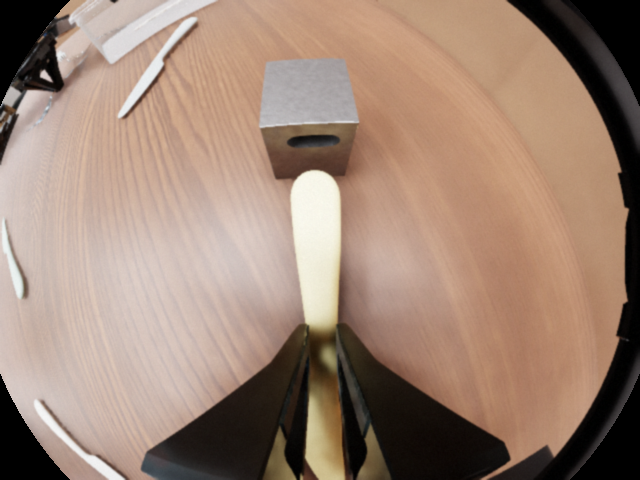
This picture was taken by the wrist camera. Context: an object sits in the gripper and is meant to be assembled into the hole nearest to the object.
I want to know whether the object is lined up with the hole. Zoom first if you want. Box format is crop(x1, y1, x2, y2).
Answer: crop(190, 90, 450, 350)
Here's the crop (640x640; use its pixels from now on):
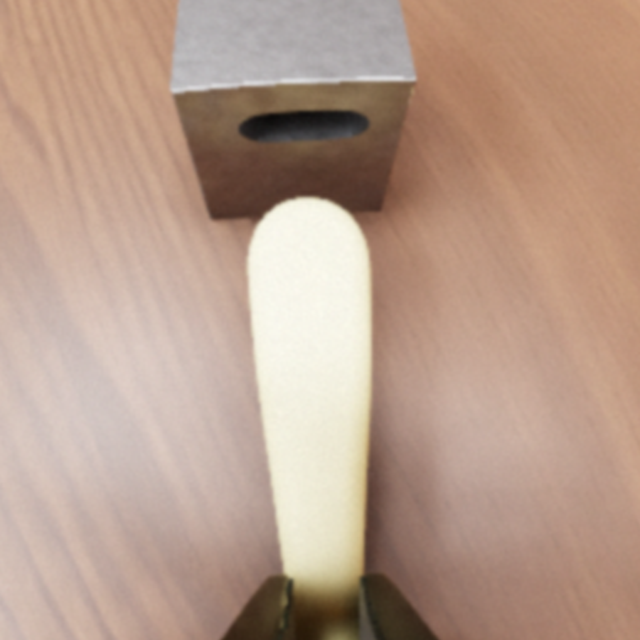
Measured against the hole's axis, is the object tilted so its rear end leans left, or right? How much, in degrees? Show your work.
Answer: Leading end at [305, 200]
50 mm back along its center line: [320, 467]
If it were straight, that would be at [323, 466]
The difference has a component of 3.4 px left
At about 5.86 px/mm, that's 3.4 / 5.86 = 0.6 mm
Its rear end leans asin(0.6 / 50) = 1° that way, so its leading end points right
Final answer: 1° left
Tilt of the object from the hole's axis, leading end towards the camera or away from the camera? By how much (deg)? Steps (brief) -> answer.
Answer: If it were straight, the object would be seen about 61° from end-on
It's seen about 64° from end-on
Its rear end leans 64 - 61 = 3° away from the camera, so its leading end points towards the camera
Final answer: 3° towards
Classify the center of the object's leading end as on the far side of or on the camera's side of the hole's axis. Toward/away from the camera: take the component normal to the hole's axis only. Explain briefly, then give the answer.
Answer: Leading end at [305, 200], hole at [304, 126]
Gap along the axis ≈ 8.2 mm
Pushed straight in, it lands at [302, 164]
Its miss has a component of 38.0 px away from the camera
Scale that way ≈ 2.95 px/mm
Offset = 38.0 / 2.95 = 12.9 mm
Final answer: far side
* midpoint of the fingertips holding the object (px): [325, 603]
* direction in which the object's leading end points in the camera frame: [-0.06, -0.98, 0.16]
